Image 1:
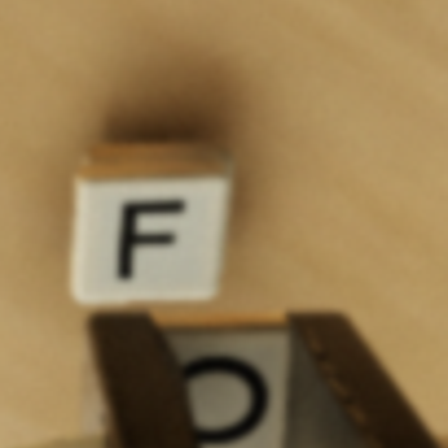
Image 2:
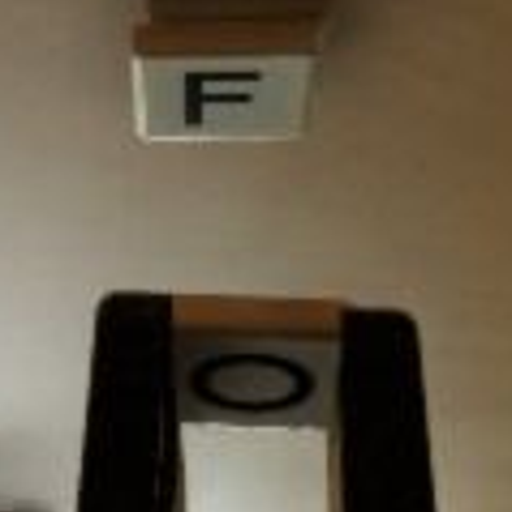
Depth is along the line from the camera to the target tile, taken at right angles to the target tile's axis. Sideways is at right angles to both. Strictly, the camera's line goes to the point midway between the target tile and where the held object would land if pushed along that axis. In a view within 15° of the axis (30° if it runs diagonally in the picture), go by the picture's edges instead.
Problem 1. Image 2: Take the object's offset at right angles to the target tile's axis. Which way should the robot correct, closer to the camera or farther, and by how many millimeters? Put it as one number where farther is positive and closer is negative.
-5.1 mm
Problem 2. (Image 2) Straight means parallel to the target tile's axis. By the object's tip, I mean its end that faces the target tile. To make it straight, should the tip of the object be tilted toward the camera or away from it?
The tip should be tilted 10° toward the camera.
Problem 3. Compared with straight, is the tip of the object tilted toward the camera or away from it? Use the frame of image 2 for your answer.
The tip is tilted 10° away from the camera.
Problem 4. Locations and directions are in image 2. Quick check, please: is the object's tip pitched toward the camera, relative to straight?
No
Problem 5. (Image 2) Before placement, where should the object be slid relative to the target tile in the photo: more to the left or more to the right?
It should be slid more to the left.
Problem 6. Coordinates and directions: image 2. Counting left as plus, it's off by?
-1.8 mm
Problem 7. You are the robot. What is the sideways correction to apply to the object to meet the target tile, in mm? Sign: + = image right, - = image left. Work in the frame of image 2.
-1.8 mm
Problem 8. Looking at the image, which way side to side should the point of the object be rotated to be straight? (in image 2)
Left
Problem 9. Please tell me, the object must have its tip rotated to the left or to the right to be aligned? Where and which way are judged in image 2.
To the left.
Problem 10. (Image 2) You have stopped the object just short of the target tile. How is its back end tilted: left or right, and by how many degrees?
Left, 3°
